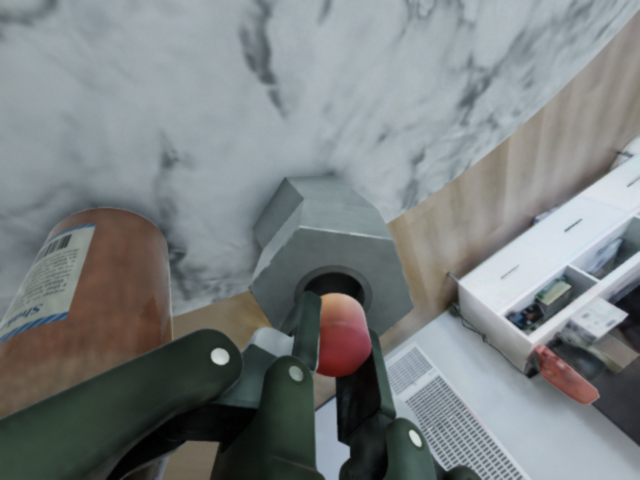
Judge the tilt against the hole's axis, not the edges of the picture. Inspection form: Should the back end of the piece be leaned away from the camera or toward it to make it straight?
The back end should be leaned 5° away from the camera.
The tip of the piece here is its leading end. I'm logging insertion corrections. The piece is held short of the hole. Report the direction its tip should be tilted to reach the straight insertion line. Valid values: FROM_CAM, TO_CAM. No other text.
TO_CAM
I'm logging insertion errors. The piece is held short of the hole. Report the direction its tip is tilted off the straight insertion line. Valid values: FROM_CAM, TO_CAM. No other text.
FROM_CAM
